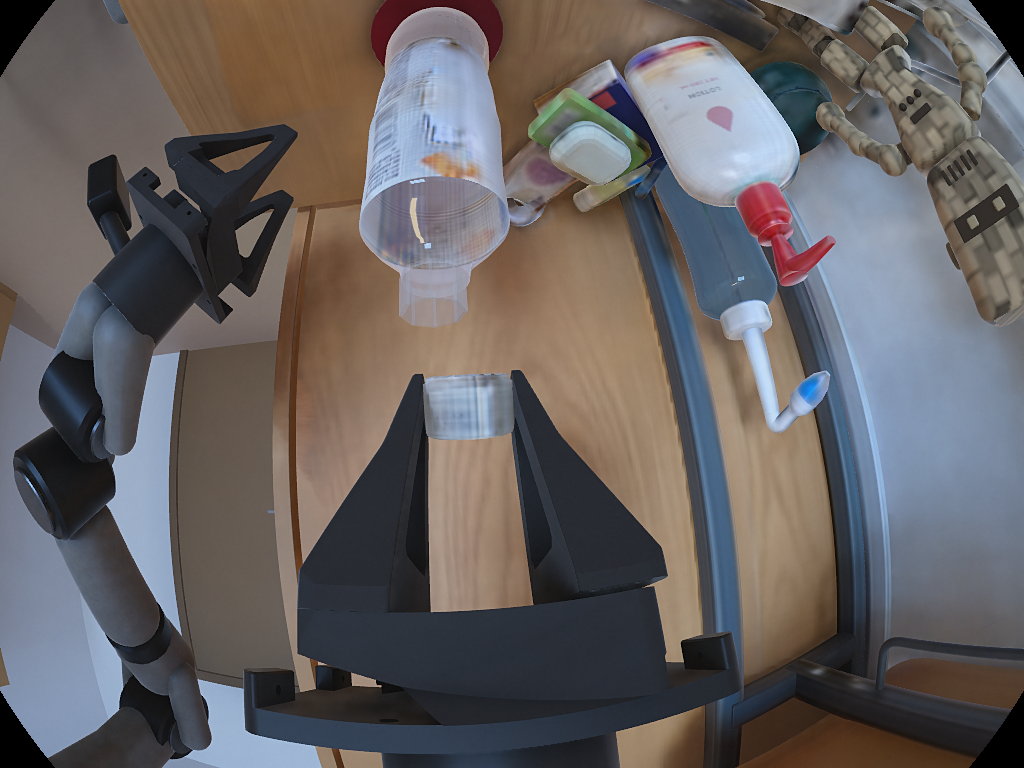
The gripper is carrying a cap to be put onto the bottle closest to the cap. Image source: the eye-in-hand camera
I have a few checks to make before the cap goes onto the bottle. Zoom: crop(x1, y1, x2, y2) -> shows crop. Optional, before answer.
crop(340, 220, 580, 460)
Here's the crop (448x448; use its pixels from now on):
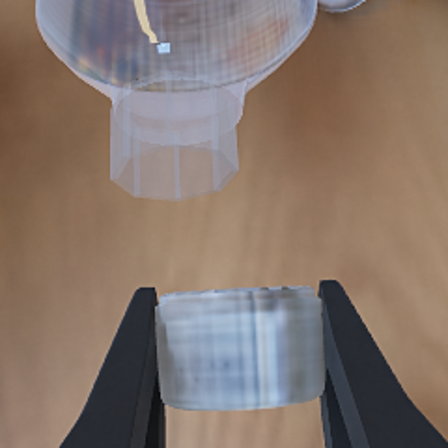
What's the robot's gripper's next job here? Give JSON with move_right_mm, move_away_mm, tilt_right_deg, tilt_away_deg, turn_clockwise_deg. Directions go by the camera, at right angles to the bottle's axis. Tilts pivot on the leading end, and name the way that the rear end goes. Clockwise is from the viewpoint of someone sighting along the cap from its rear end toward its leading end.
{"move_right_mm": -10.2, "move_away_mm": 2.1, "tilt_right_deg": 1, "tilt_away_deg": -16, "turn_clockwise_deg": 0}
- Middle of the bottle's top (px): (174, 174)
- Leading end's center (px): (237, 290)
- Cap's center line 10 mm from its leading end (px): (240, 347)
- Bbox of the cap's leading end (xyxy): [159, 285, 314, 294]
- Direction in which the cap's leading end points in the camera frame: [-0.05, -1.00, 0.00]
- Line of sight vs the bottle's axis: 63°
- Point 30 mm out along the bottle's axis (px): (180, 330)
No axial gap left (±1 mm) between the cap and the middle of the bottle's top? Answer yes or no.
No
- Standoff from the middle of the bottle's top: 24.0 mm
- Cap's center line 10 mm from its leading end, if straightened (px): (241, 346)
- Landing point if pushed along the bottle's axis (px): (228, 166)
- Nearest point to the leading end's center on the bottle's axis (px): (179, 297)
